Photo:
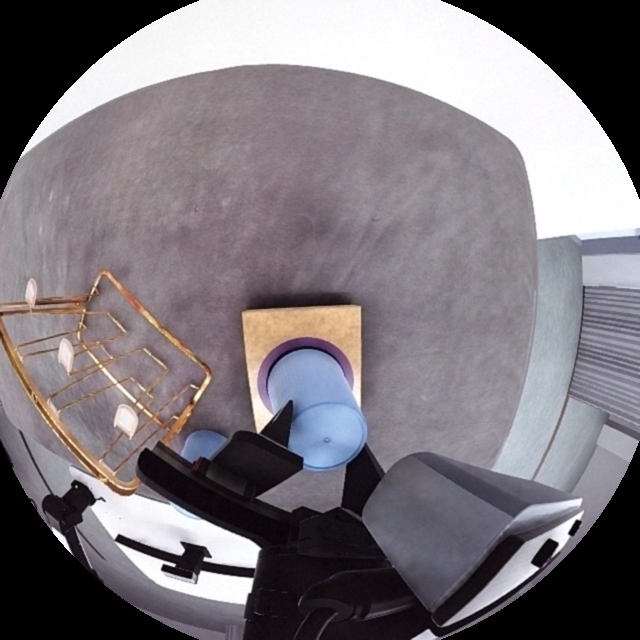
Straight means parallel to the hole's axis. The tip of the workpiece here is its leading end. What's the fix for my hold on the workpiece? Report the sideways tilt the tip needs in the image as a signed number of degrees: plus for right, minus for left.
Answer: 3.1°
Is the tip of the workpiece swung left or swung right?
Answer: It's swung left.
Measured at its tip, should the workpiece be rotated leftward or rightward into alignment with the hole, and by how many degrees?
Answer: Rightward, 3.1°
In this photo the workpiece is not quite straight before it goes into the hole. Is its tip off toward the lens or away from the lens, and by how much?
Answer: Away from the lens, 2.7°
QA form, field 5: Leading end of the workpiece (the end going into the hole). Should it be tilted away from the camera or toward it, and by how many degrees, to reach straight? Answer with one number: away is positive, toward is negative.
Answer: -2.7°
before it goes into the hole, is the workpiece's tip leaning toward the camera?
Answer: no
